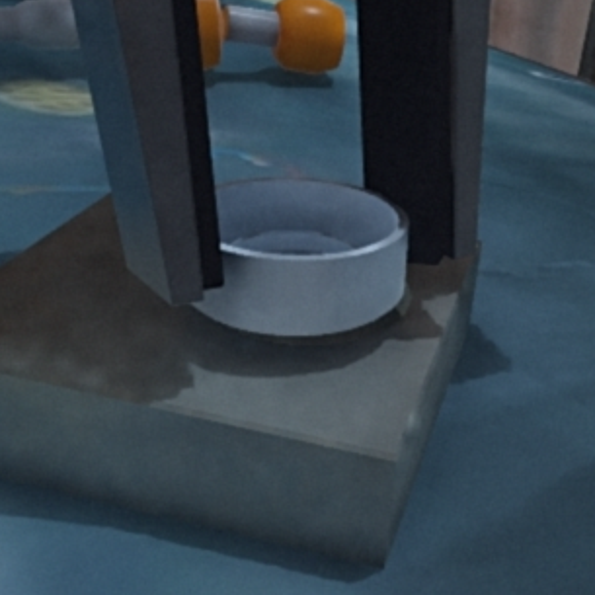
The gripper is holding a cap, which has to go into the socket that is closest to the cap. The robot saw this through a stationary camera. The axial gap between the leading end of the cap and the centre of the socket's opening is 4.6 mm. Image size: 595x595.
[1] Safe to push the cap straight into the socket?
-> Not yet. Tilt the cap's tail end 3° towards the camera, pivoting on its lower end. Move the cap 1.6 mm right and 8.0 mm away from the camera. Then push it straight in.
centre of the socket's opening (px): (304, 287)
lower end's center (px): (294, 286)
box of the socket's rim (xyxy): [193, 240, 410, 345]
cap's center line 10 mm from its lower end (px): (295, 226)
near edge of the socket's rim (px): (303, 345)
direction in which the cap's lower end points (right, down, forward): [-0.09, 0.88, 0.47]
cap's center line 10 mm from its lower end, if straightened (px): (296, 228)
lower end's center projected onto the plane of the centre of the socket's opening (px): (294, 311)
